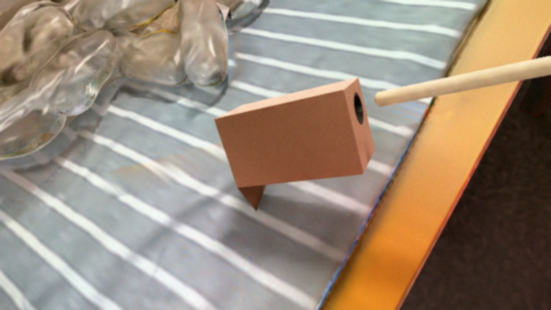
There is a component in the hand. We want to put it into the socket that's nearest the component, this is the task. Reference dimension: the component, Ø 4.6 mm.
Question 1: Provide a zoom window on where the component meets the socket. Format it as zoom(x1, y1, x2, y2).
zoom(320, 10, 470, 160)
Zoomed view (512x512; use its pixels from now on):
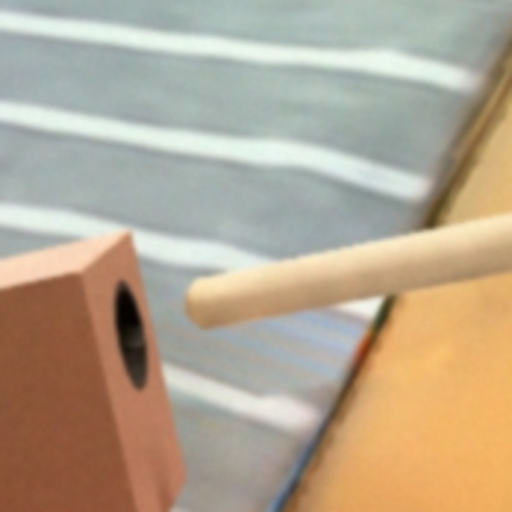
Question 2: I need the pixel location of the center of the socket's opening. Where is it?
[131, 335]
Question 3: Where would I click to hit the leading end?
[188, 307]
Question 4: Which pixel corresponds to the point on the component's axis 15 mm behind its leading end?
[367, 271]
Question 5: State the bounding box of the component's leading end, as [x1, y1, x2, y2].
[181, 282, 195, 331]
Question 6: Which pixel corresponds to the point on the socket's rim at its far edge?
[143, 333]
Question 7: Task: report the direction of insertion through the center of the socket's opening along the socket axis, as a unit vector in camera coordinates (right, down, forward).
[-0.87, 0.13, 0.48]
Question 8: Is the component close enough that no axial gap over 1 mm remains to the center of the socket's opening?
no
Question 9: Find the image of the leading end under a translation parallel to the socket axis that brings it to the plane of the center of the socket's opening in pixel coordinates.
[125, 320]
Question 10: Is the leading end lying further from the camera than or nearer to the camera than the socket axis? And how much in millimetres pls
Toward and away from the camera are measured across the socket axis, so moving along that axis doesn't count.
1 mm nearer
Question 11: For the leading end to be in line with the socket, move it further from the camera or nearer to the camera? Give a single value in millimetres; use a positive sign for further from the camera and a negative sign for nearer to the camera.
1
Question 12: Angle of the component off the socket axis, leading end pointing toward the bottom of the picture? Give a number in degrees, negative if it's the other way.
0
